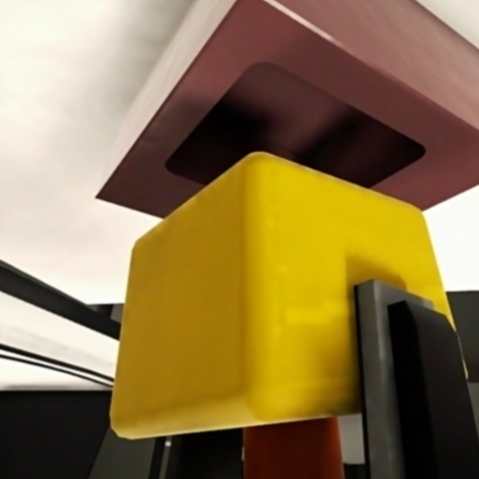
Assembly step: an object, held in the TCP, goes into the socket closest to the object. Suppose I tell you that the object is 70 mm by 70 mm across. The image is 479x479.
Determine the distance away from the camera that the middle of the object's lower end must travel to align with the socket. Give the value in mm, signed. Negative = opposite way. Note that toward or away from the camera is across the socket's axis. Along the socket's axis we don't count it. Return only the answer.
3.2
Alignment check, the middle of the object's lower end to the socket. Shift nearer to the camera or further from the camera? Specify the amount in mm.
Further, 3.2 mm
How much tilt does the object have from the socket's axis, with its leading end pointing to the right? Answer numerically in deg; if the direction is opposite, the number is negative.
-7
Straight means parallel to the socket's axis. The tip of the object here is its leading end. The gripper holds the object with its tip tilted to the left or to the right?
The tip is tilted to the left.
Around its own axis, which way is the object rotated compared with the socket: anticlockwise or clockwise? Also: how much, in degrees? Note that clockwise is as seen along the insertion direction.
Clockwise, 5°
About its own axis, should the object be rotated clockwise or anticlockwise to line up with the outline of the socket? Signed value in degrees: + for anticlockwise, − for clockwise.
5
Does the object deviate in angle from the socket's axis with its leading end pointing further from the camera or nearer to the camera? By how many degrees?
Nearer, 4°
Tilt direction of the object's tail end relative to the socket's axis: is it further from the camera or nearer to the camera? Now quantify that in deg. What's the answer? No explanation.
Further, 4°
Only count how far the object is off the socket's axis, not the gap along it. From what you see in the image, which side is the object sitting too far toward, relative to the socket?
The left
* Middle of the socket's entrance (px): [290, 160]
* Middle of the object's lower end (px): [277, 219]
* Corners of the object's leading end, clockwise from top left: [137, 235], [255, 143], [418, 203], [290, 262]
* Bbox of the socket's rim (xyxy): [159, 54, 433, 223]
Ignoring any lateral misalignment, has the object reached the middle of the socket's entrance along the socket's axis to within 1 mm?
No
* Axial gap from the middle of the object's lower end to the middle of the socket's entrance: 26.0 mm
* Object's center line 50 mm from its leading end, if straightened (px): [265, 398]
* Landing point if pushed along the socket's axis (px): [282, 154]
